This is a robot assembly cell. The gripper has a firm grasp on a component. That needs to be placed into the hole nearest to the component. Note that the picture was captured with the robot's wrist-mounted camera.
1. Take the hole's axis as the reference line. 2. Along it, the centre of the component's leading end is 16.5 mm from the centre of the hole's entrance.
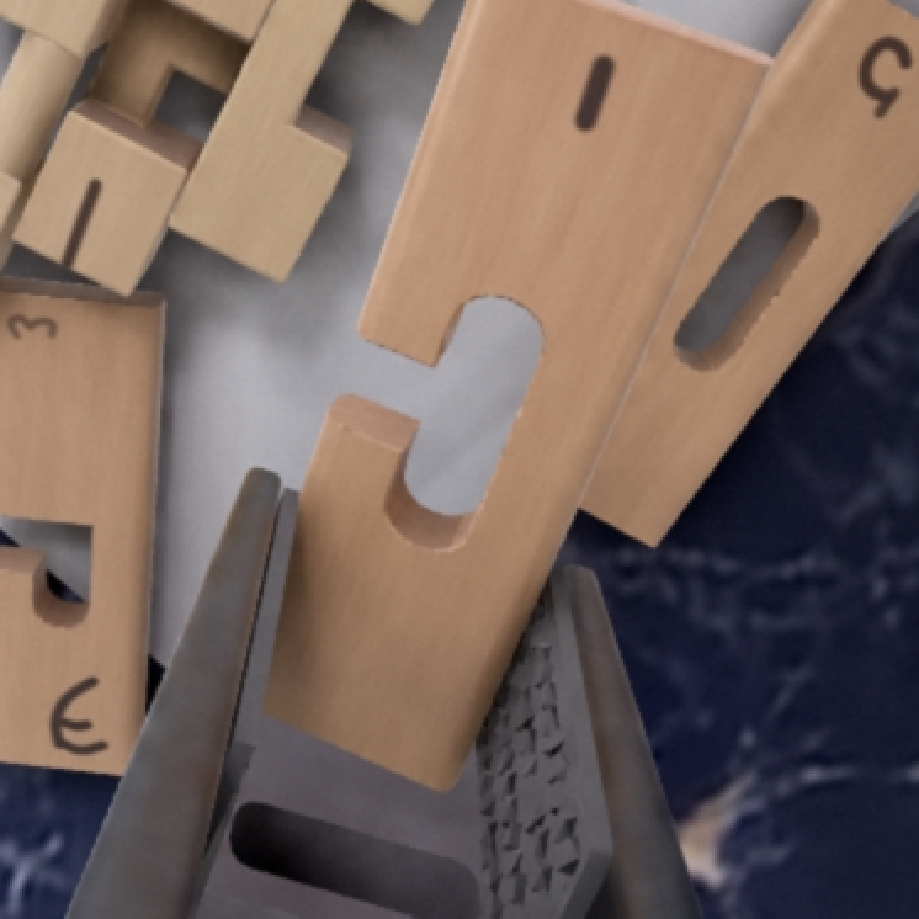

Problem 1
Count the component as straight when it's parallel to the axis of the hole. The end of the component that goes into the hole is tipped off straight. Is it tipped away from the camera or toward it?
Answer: away
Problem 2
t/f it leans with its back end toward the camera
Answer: true
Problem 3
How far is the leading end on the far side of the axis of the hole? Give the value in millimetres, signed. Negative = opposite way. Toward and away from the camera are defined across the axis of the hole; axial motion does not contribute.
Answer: 1.8
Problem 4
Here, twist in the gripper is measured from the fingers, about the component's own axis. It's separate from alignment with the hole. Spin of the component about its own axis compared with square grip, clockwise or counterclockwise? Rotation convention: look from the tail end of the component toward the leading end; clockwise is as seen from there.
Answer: clockwise
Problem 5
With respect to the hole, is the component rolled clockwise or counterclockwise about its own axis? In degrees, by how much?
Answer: clockwise, 12.0°
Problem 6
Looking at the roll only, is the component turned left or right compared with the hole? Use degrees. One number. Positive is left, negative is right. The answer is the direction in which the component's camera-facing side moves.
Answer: 12.0
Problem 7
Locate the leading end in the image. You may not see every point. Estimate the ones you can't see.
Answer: (347,728)
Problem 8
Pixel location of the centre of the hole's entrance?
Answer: (356,864)
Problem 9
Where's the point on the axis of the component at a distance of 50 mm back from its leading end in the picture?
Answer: (484,374)
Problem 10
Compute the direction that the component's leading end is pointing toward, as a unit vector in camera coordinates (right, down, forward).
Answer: [-0.29, 0.86, 0.43]
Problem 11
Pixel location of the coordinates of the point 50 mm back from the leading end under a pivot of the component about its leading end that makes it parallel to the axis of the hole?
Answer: (485,362)
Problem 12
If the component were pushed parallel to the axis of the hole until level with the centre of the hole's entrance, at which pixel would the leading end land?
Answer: (307,832)
